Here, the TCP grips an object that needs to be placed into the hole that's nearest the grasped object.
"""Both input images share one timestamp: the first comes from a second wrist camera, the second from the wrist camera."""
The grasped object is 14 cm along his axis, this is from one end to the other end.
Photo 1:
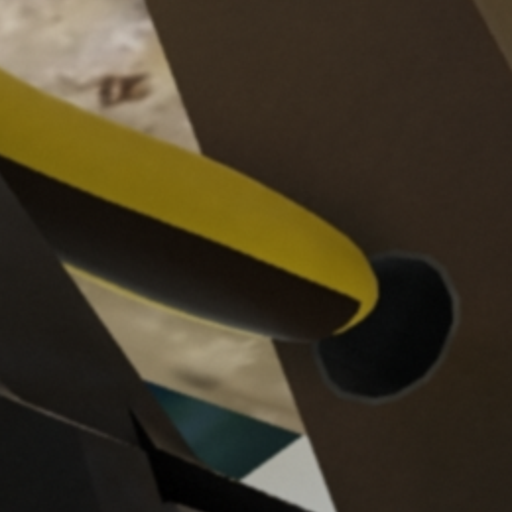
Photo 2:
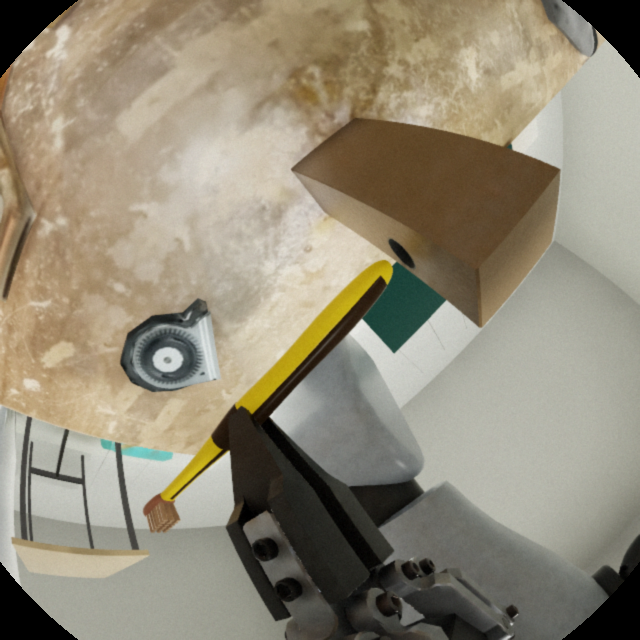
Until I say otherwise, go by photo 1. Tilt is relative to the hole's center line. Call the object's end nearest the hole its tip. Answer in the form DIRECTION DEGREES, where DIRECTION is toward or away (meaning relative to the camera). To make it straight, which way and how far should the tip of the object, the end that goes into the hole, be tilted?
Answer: toward 7.5
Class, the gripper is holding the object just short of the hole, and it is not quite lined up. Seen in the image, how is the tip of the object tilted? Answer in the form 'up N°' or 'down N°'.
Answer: up 1.8°
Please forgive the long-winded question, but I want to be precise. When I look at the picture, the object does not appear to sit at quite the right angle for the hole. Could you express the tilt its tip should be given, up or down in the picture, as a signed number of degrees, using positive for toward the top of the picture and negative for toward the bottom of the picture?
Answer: -1.8°
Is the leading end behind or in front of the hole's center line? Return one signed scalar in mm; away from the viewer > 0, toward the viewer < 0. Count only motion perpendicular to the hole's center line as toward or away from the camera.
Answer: -0.1
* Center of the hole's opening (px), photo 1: (383, 326)
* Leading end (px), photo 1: (350, 305)
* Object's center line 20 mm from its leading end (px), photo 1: (222, 250)
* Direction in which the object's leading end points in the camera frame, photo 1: [0.62, 0.34, 0.70]
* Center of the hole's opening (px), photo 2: (401, 253)
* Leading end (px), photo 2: (389, 264)
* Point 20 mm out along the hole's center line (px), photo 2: (356, 296)
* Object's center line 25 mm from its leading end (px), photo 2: (335, 322)
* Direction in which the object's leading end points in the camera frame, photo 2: [0.68, -0.73, 0.01]
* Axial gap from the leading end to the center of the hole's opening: 5.4 mm
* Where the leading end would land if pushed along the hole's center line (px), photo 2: (401, 252)
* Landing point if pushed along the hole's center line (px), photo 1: (386, 323)
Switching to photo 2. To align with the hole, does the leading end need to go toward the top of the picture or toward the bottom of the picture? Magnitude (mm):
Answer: 0.3 mm down
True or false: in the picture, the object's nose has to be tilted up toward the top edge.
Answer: False
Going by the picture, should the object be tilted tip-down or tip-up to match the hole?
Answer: tip-down
